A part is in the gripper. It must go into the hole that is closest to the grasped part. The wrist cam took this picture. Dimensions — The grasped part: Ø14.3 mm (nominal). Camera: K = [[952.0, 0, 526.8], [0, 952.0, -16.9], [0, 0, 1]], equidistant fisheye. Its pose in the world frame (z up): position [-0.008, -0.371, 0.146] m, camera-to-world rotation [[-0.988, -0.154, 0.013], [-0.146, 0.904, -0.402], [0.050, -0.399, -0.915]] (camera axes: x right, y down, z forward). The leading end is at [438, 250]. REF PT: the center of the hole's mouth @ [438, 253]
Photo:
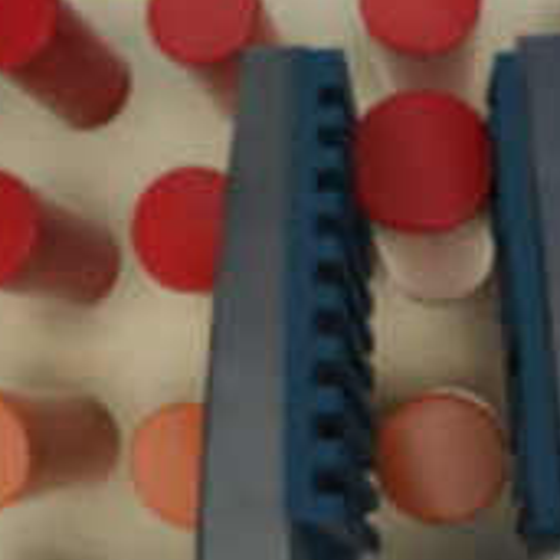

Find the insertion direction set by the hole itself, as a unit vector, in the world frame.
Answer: [0.00, 0.00, -1.00]
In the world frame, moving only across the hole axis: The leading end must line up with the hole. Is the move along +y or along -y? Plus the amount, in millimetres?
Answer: 0.0 mm
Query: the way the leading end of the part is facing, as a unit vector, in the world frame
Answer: [-0.02, 0.08, -1.00]
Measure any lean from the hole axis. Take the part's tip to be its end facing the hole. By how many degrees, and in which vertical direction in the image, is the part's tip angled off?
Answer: 5° down
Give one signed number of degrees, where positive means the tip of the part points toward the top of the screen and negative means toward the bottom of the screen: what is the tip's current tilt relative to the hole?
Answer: -5
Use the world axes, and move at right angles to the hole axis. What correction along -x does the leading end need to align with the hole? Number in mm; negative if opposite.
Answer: -0.2
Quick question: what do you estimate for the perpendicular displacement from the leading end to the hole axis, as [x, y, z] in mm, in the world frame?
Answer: [0.2, 0.0, 0.0]
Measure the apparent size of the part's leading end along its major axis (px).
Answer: 108
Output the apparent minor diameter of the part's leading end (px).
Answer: 104
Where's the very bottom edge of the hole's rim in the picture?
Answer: [437, 304]
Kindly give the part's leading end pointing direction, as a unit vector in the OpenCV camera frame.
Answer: [-0.05, 0.47, 0.88]
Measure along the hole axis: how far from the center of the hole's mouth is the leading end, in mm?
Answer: Can't tell exactly from nearly end-on: roughly 0 to 14 mm. A side view would help.
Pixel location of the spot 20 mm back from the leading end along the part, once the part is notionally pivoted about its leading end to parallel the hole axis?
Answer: [431, 227]
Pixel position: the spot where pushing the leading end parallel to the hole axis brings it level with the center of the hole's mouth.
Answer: [439, 253]
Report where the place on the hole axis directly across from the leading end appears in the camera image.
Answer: [437, 250]
